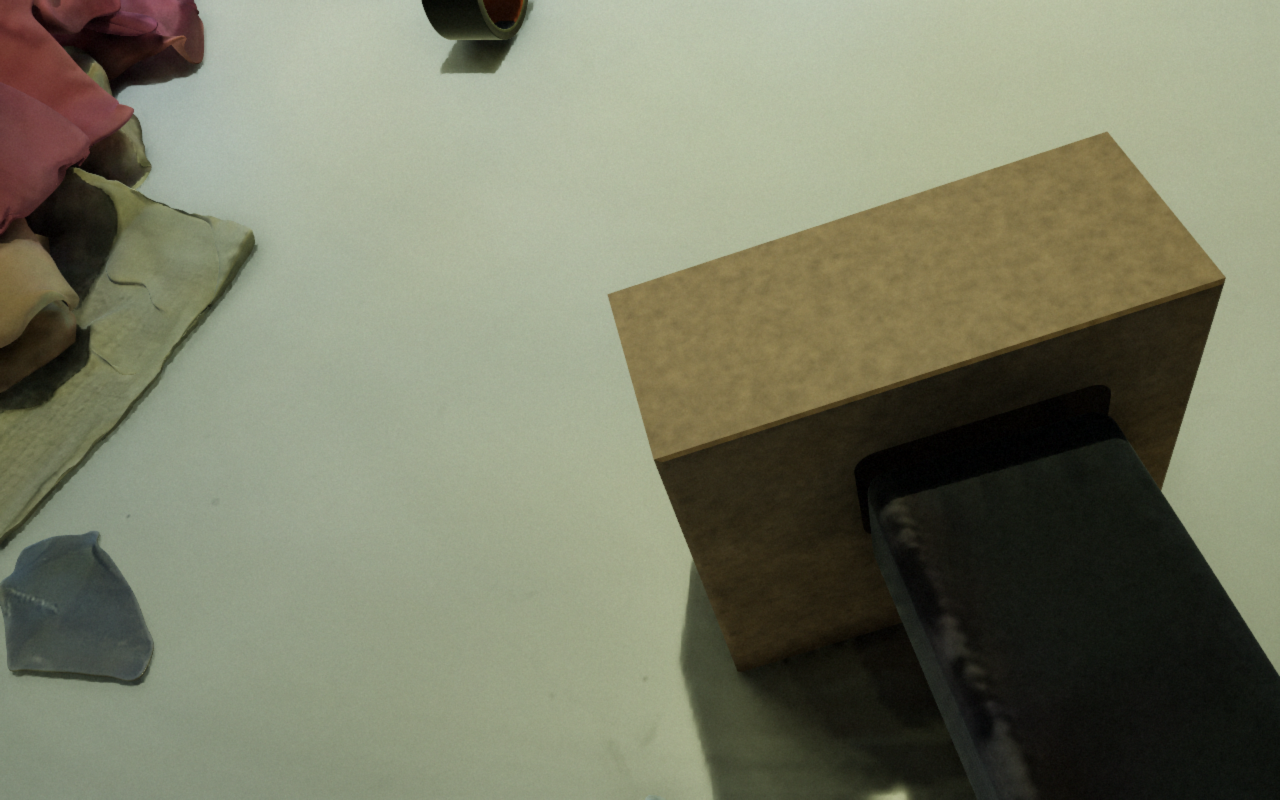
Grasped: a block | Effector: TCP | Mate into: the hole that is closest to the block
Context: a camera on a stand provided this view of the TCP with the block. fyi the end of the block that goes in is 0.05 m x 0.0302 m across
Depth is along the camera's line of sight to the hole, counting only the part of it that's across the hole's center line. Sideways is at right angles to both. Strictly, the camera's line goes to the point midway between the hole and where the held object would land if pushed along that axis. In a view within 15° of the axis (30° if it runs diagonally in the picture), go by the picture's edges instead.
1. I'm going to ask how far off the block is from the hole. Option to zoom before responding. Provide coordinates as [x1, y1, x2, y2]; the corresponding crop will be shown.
[650, 170, 1280, 800]
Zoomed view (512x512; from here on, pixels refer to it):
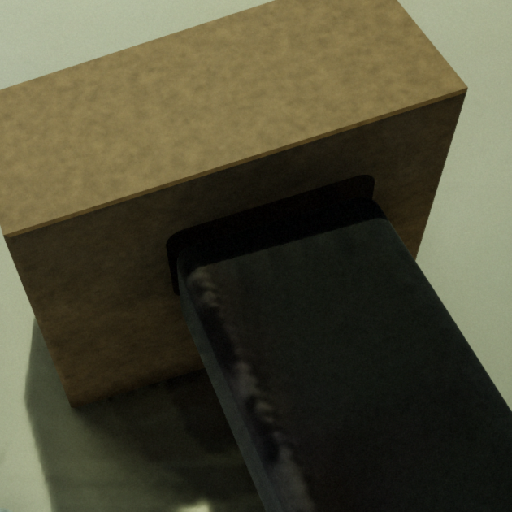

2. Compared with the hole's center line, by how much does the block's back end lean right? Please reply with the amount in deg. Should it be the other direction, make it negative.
0

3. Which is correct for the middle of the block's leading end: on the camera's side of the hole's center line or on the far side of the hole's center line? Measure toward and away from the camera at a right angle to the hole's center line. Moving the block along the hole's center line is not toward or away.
Far side

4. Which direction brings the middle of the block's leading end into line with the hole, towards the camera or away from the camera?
Towards
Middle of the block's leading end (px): (267, 246)
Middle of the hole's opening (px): (270, 238)
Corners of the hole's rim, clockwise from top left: (164, 235), (380, 167), (364, 241), (173, 300)
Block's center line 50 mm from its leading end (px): (367, 436)
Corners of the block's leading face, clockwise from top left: (175, 245), (366, 185), (351, 248), (178, 301)
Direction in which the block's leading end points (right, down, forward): [-0.22, -0.76, 0.62]

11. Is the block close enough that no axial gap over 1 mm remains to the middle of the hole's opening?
Yes
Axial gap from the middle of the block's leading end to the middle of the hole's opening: 0 mm
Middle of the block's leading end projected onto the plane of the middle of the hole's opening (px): (267, 246)
